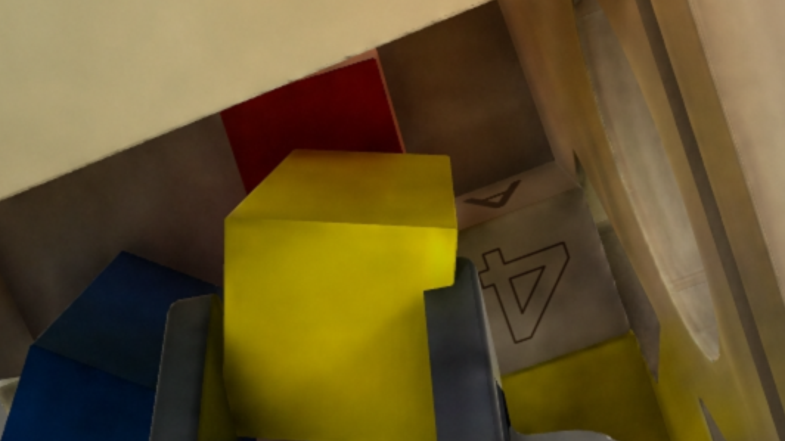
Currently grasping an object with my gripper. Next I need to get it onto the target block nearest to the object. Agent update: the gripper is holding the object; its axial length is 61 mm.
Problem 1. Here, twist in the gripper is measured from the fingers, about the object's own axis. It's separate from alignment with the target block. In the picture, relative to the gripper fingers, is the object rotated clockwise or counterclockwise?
It's rotated clockwise.
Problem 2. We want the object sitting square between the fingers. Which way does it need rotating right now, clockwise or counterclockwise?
It needs rotating counterclockwise, by 14°.
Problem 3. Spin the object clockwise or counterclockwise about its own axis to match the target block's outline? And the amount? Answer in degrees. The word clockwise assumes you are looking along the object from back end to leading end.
Counterclockwise, 19 degrees
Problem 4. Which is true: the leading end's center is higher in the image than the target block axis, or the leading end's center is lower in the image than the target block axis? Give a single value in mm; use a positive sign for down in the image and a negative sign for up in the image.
-0.6
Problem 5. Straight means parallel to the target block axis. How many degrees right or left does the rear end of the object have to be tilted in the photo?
3° right.
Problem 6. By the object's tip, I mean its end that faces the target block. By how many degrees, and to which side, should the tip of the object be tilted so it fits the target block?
3° to the left
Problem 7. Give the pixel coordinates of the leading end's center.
[367, 234]
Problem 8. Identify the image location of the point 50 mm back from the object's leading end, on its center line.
[342, 323]
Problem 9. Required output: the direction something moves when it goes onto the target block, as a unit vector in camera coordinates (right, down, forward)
[0.07, -0.26, 0.96]
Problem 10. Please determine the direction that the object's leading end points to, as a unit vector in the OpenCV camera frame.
[0.13, -0.26, 0.96]
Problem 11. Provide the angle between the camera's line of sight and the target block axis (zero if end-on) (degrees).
14 degrees
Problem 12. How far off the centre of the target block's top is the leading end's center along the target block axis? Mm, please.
Unclear from nearly end-on: about 0 to 5 mm. A look from the side would help.
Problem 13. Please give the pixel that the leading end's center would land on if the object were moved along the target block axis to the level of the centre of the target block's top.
[367, 233]
